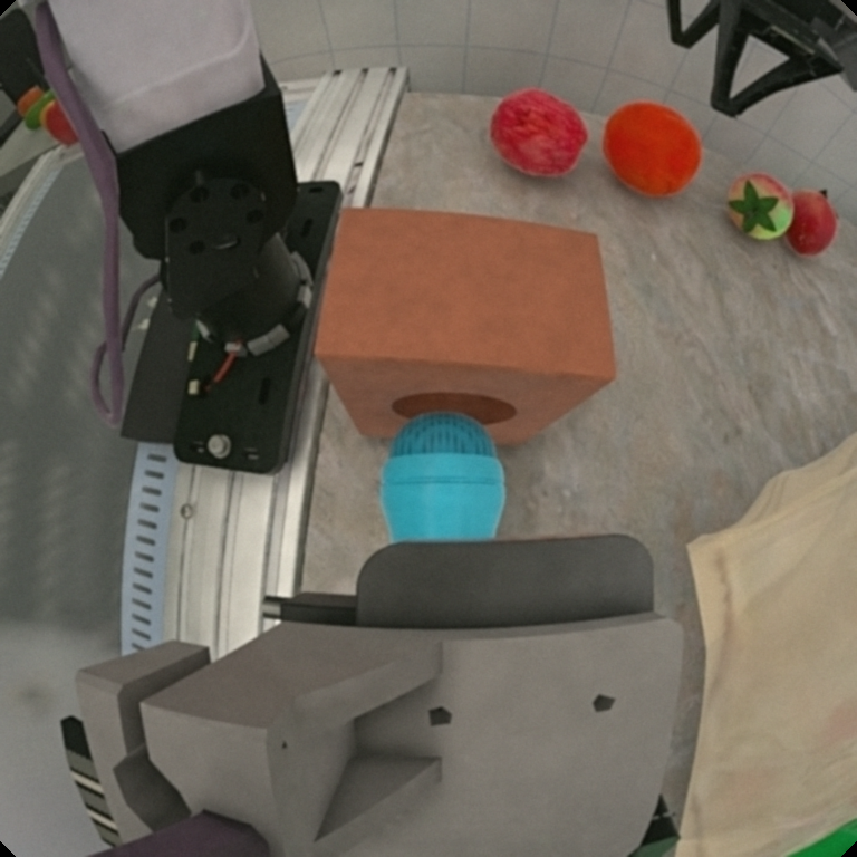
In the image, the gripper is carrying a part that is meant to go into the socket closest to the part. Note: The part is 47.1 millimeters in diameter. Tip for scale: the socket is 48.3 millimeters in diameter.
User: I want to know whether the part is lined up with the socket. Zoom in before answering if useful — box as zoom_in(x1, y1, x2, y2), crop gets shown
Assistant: zoom_in(320, 310, 610, 600)
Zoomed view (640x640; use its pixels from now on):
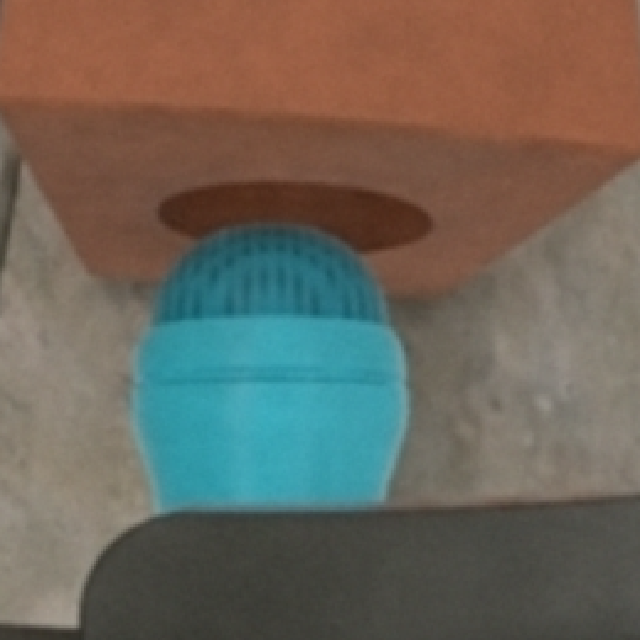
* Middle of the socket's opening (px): [294, 223]
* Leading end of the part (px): [269, 230]
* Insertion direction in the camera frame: [0.06, -0.97, 0.22]
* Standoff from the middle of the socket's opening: 0 mm
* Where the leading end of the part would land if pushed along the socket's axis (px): [269, 228]

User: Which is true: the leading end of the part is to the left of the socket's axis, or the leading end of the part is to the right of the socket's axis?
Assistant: Left

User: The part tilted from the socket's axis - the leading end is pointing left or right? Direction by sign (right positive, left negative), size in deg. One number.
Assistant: -3

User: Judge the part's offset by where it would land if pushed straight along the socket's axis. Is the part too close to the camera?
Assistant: No.

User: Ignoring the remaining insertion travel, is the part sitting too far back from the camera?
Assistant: Yes.
